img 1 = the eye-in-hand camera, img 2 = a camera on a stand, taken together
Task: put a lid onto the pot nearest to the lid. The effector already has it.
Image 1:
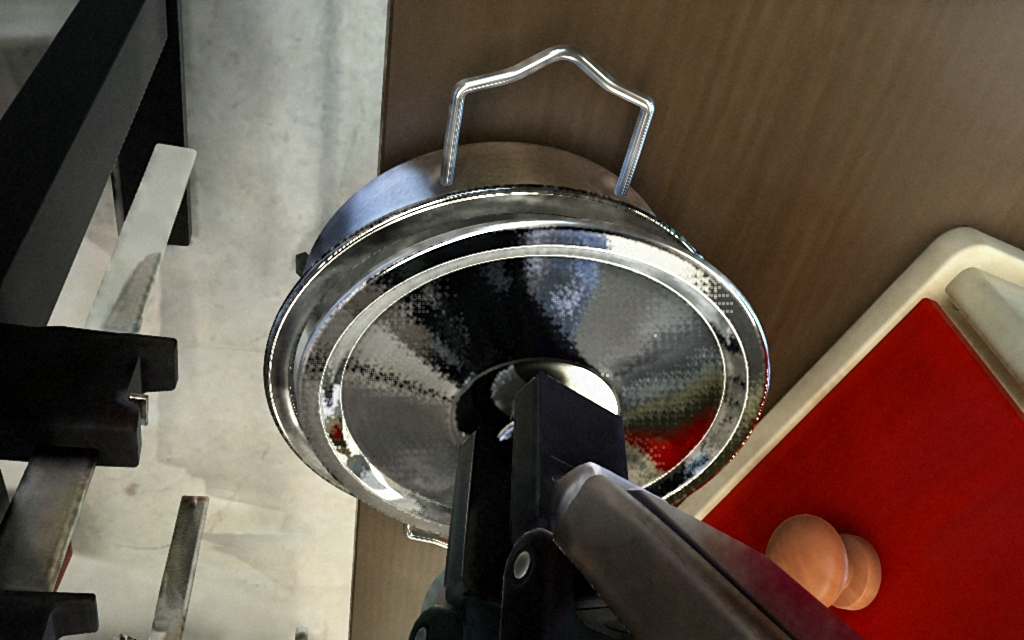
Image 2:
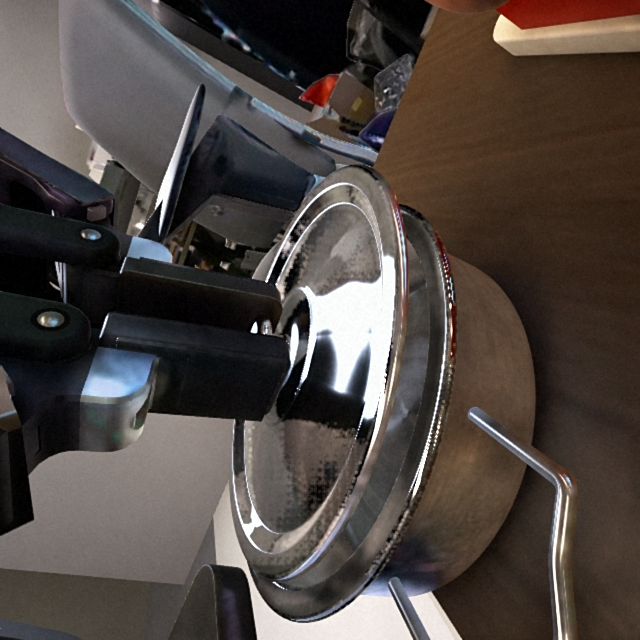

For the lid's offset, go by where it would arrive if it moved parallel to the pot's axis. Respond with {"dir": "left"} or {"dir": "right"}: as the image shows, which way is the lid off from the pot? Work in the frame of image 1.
{"dir": "right"}
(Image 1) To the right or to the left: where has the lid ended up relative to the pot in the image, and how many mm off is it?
To the right, 6 mm
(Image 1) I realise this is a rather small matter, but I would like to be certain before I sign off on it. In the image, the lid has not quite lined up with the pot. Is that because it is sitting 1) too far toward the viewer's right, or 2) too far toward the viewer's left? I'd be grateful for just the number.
1
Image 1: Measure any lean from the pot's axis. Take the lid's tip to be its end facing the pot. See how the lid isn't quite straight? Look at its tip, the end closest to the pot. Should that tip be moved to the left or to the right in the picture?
Left
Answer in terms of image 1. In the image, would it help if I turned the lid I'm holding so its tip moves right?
No
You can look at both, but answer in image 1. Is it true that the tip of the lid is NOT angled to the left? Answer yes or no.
yes
